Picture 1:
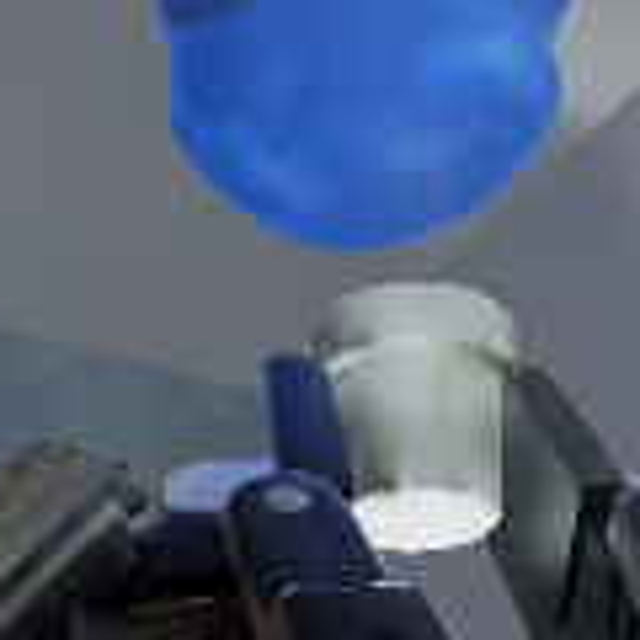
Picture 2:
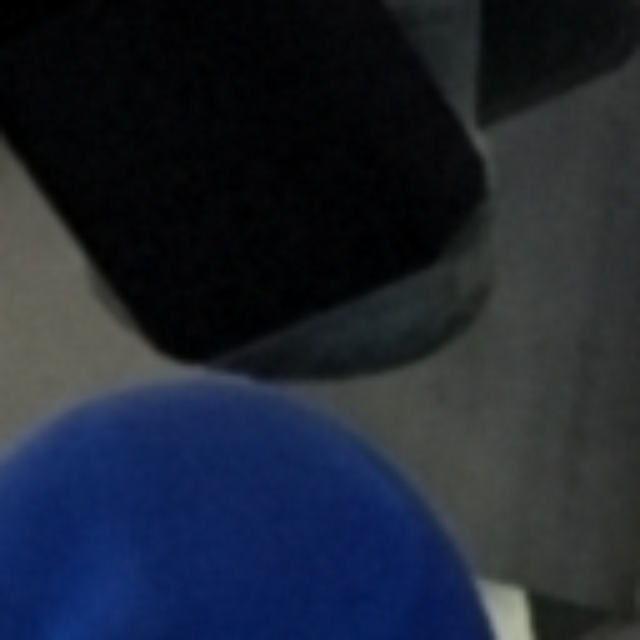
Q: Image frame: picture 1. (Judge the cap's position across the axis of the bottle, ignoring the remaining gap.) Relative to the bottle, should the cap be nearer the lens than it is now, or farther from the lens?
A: Nearer
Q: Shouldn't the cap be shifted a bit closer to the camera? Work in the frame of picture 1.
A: Yes
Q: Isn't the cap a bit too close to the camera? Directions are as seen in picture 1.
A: No
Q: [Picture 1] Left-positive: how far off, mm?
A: -1.6 mm
